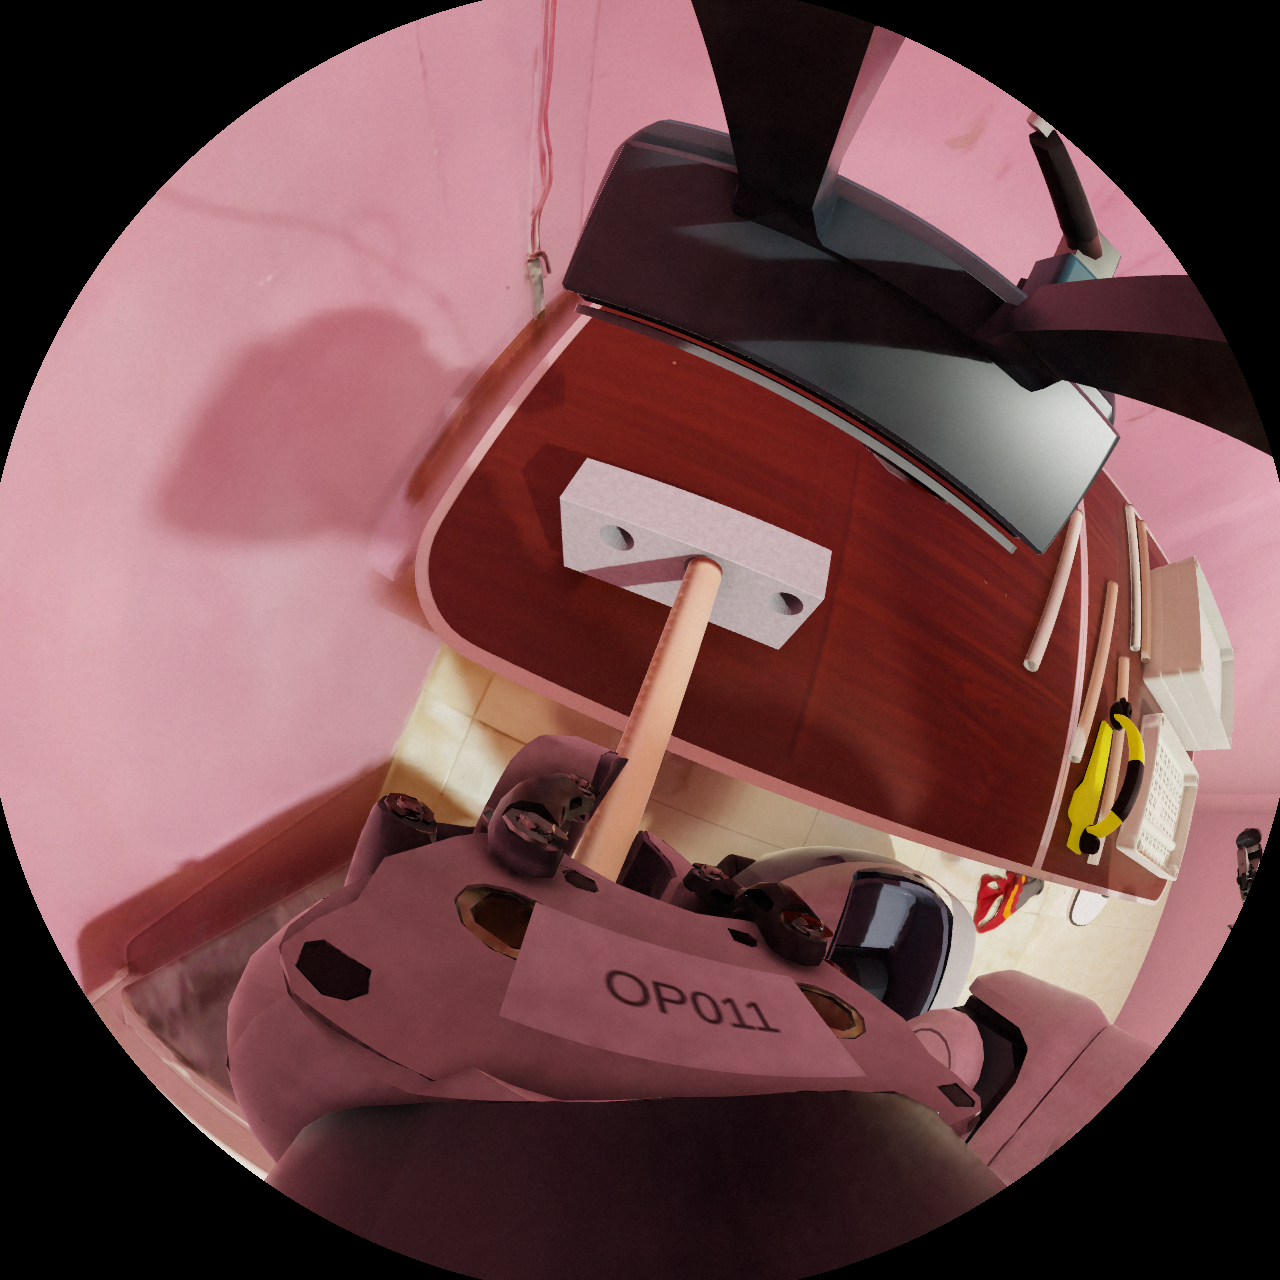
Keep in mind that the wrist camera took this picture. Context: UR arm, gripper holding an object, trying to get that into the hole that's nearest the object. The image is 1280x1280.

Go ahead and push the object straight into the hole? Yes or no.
No. Tilt the object's rear end 6° away from the camera, pivoting on its leading end. Move the object 2 mm left and 5 mm away from the camera. Then push it straight in.
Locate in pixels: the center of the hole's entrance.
(701, 570)
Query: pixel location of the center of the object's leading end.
(705, 569)
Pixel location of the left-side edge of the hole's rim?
(683, 563)
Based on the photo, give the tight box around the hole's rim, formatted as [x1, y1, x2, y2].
[683, 557, 719, 582]
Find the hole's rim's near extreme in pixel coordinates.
(705, 559)
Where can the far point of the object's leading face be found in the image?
(701, 580)
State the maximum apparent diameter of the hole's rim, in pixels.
38 px
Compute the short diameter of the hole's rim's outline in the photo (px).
22 px
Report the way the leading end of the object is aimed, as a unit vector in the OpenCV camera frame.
[0.33, -0.79, 0.52]
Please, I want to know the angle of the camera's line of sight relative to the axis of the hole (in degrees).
54°
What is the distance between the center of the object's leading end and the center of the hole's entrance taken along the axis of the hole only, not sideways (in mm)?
3 mm
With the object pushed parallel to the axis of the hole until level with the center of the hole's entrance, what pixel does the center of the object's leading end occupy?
(707, 564)
